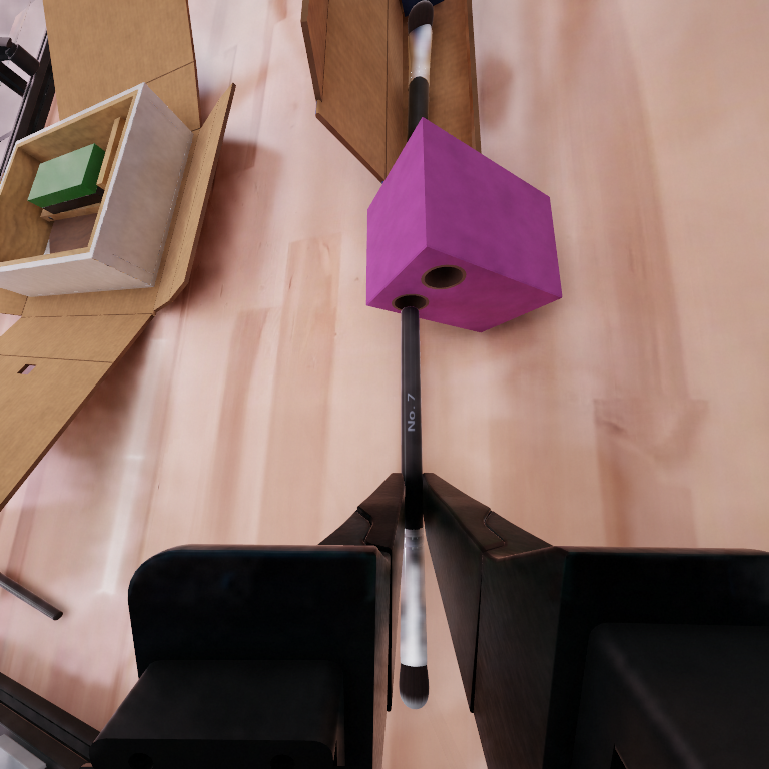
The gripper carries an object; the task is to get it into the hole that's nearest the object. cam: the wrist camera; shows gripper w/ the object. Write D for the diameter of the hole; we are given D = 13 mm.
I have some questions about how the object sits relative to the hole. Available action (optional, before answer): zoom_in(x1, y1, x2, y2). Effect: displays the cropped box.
zoom_in(350, 240, 460, 350)
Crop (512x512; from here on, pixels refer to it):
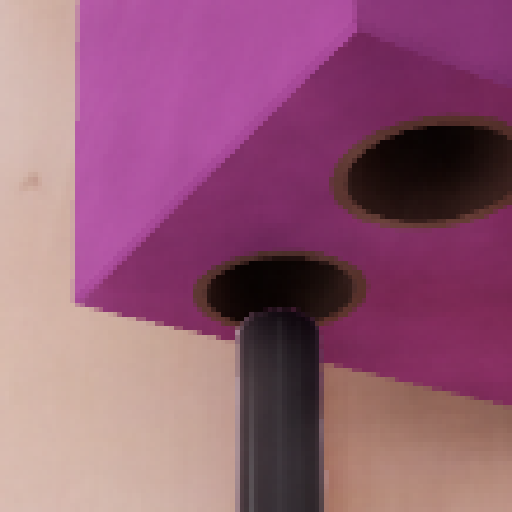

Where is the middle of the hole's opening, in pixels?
(279, 293)

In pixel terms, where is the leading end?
(278, 313)

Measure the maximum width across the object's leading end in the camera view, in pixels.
81 px

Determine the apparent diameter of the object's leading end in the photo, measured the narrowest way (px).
33 px

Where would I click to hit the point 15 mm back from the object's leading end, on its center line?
(280, 483)

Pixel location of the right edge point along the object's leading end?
(318, 312)

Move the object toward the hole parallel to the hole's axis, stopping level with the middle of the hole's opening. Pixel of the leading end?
(277, 276)

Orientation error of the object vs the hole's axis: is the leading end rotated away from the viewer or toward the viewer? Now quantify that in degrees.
Toward, 2.0°

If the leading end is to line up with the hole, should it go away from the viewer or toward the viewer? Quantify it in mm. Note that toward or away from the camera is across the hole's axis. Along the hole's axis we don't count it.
Away, 3.2 mm
